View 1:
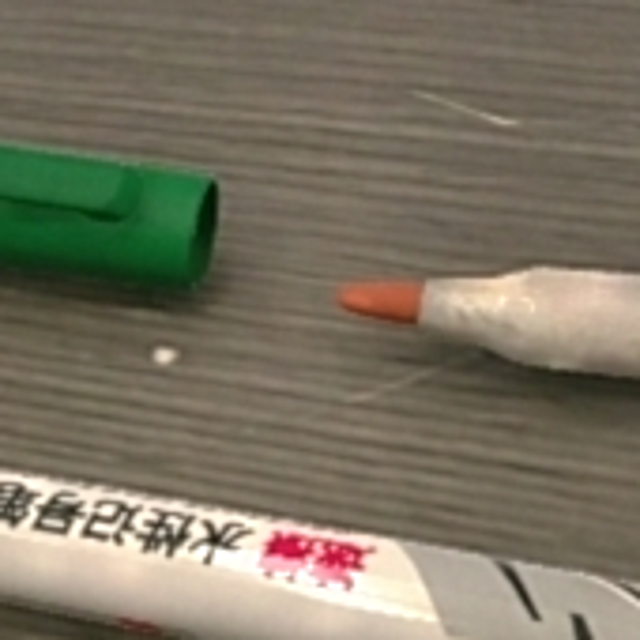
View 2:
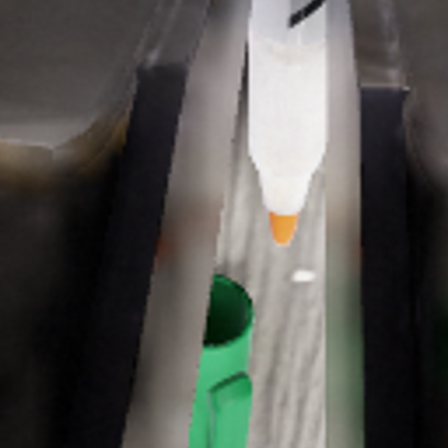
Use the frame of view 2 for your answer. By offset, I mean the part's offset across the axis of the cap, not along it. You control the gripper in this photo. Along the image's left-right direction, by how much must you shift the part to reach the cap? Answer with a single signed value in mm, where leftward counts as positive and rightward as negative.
+7.3 mm
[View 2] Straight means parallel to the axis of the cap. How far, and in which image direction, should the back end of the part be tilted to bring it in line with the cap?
4° to the right
